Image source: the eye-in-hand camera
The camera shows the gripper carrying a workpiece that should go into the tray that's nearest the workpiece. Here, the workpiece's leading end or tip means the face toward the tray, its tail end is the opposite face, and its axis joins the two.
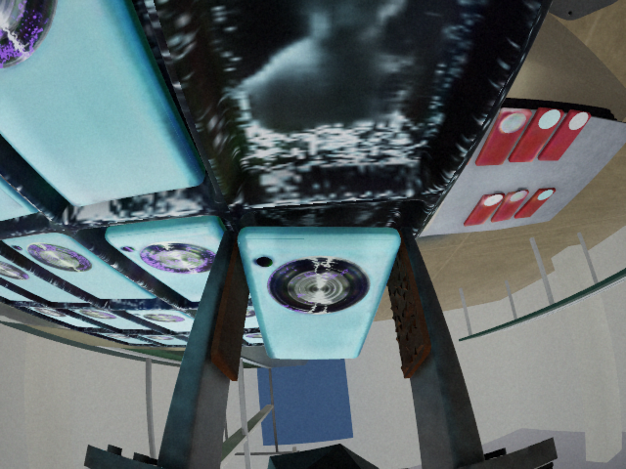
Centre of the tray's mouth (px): (328, 270)
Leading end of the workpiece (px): (315, 306)
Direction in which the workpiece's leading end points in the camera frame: [-0.01, -0.72, 0.70]
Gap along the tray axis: 20.1 mm
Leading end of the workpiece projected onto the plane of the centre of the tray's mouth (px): (311, 266)
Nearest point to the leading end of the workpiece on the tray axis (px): (332, 308)
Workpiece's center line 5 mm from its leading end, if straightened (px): (316, 317)

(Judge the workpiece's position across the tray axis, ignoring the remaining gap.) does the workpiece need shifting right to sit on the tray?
yes

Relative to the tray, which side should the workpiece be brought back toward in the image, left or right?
Right

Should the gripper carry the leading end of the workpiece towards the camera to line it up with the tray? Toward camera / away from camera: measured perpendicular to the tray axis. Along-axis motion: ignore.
No

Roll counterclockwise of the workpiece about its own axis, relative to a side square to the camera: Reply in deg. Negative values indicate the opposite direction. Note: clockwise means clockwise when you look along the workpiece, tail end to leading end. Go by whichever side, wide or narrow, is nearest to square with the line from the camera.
-2

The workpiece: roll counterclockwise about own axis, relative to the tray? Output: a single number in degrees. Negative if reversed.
-1

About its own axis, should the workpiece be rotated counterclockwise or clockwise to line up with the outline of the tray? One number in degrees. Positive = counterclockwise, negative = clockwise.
1

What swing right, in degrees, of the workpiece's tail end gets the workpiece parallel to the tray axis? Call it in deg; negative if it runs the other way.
3

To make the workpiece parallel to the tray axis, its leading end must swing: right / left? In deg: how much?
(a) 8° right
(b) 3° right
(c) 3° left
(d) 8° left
c

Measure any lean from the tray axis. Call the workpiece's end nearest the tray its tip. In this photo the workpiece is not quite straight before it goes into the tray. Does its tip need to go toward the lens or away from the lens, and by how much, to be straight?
Toward the lens, 18°
